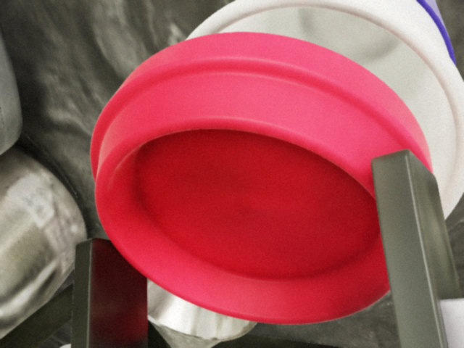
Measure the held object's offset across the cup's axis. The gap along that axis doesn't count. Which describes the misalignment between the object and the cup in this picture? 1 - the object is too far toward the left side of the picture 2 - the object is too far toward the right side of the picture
1

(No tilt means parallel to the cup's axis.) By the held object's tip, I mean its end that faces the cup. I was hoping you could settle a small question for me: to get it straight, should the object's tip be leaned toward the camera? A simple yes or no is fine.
No

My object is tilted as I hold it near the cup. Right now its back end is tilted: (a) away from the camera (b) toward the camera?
a

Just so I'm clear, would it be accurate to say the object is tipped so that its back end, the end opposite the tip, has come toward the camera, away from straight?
No

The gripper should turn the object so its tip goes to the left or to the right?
So the tip goes to the right.

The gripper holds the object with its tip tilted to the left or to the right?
The tip is tilted to the left.

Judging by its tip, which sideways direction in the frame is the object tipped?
Left

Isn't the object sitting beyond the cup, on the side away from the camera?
Yes

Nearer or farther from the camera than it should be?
farther
